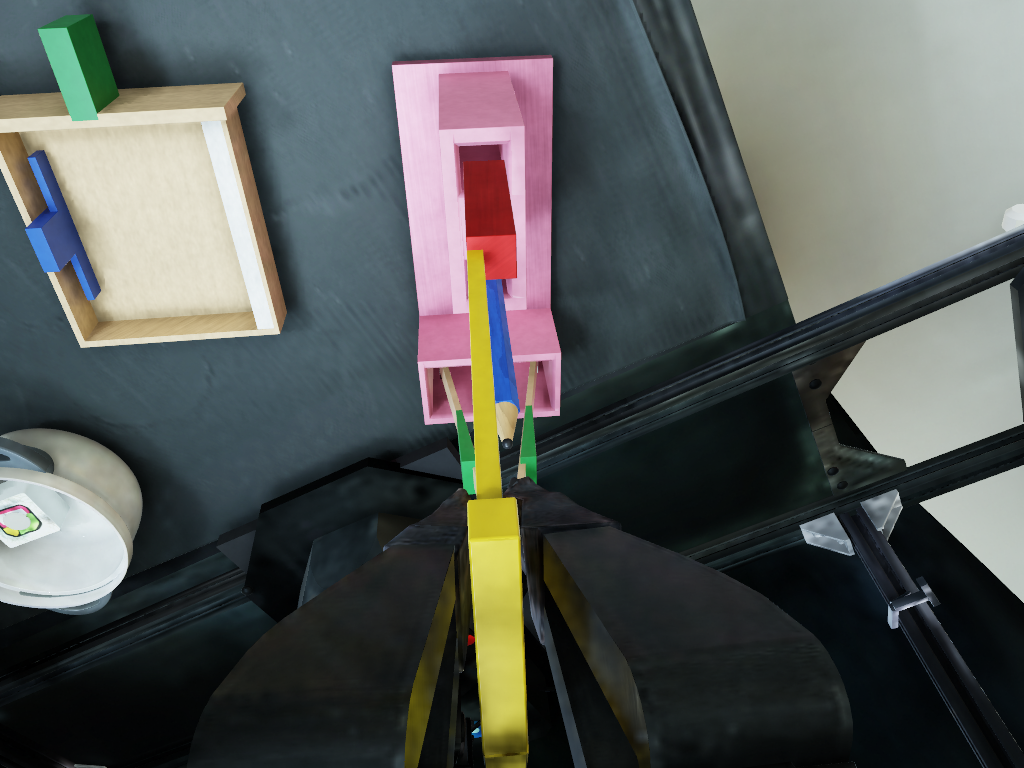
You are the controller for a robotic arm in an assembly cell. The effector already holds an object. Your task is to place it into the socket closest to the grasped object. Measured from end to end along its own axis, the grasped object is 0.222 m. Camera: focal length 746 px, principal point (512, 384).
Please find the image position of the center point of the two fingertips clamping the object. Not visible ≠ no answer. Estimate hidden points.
(490, 502)

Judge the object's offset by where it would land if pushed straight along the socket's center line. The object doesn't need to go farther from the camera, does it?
Yes, it does.

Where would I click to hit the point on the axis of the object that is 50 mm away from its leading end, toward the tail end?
(490, 243)

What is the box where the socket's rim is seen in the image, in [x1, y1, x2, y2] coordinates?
[454, 141, 511, 197]

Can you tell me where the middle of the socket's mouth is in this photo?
(483, 169)

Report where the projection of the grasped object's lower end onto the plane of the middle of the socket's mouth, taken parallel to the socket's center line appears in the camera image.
(480, 150)

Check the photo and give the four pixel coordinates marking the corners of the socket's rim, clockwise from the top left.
(454, 144), (509, 141), (511, 194), (458, 197)

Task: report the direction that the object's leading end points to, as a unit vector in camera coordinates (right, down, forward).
[-0.07, -0.61, 0.79]

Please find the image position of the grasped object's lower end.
(484, 180)

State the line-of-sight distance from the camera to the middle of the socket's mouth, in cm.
31.6 cm

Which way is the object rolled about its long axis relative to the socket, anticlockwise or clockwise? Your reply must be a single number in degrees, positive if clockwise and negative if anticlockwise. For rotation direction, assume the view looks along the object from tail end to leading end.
0

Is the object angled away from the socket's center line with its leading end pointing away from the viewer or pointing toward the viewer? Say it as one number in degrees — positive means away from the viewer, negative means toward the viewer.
-1

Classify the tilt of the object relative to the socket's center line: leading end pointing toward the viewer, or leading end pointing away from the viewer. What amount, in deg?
toward, 1°

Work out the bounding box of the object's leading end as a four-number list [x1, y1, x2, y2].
[462, 159, 505, 200]

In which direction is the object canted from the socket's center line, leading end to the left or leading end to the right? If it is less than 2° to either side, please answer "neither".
neither

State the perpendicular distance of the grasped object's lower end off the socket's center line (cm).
0.8 cm
